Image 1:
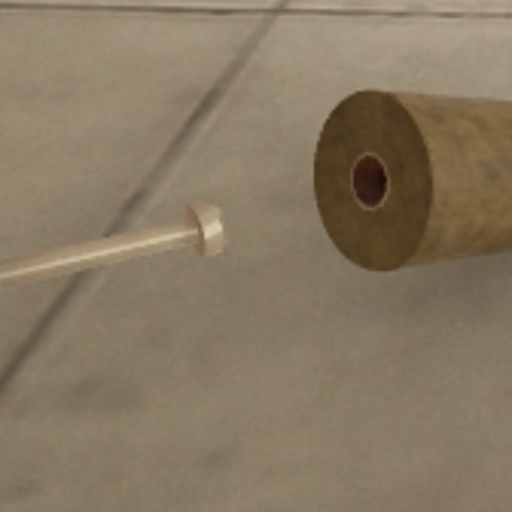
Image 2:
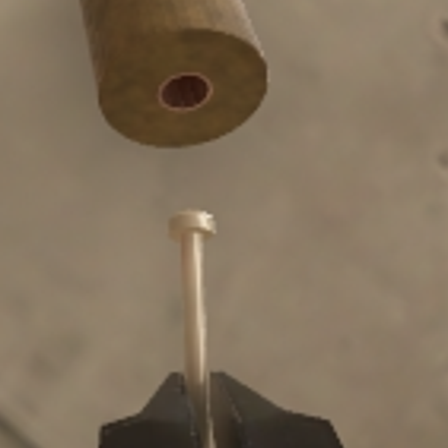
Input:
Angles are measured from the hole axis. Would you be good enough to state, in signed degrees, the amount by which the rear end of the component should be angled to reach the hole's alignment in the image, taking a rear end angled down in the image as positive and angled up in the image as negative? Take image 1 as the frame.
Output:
-9°

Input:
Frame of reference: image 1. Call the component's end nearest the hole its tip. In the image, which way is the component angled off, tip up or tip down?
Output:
Tip up

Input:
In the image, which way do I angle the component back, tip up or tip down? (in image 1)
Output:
Tip down

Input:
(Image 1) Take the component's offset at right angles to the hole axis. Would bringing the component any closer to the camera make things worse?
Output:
No

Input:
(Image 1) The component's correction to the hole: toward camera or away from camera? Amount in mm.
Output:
Toward camera, 6.4 mm.

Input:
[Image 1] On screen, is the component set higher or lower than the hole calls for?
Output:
lower

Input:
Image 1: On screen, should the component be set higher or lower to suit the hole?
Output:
higher

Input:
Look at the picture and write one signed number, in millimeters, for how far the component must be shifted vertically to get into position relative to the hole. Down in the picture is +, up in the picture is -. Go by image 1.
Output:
-5.7 mm

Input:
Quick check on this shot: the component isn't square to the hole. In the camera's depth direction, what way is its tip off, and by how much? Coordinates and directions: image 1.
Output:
Toward the camera, 13°
